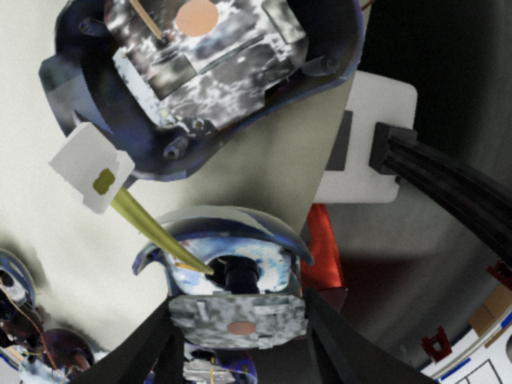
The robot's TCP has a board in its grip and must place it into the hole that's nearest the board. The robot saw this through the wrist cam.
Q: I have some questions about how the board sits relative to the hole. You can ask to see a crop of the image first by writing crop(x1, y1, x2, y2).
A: crop(160, 230, 310, 380)
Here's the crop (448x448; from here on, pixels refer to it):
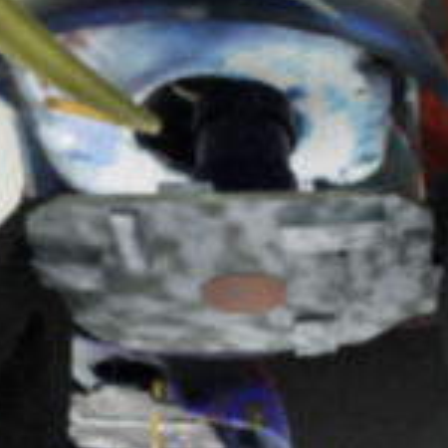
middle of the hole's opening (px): (208, 128)
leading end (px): (244, 113)
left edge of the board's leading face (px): (193, 111)
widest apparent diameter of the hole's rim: 145 px
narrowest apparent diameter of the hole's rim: 97 px
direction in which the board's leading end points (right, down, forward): [-0.04, -0.43, 0.90]

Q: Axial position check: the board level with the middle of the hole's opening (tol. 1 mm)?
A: yes
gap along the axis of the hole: 0 mm
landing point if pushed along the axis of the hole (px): (243, 112)
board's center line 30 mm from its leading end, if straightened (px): (247, 273)
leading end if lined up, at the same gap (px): (208, 130)

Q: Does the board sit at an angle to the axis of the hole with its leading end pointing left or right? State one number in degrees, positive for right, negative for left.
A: 1.0

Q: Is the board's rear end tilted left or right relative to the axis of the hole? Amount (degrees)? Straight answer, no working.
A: left, 1.0°

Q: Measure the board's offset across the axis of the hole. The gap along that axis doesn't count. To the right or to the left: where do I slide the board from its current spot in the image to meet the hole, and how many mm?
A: To the left, 6 mm

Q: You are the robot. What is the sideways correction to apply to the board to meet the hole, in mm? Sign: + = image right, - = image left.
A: -6 mm

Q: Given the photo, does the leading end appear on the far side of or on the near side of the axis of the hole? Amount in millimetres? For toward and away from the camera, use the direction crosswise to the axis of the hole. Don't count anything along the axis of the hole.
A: near side, 4 mm

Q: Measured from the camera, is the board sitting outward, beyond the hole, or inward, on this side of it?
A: Inward

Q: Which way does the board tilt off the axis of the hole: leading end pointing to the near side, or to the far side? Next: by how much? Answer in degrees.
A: far side, 0.4°

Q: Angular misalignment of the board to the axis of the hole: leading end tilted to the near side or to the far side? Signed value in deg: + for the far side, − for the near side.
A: 0.4
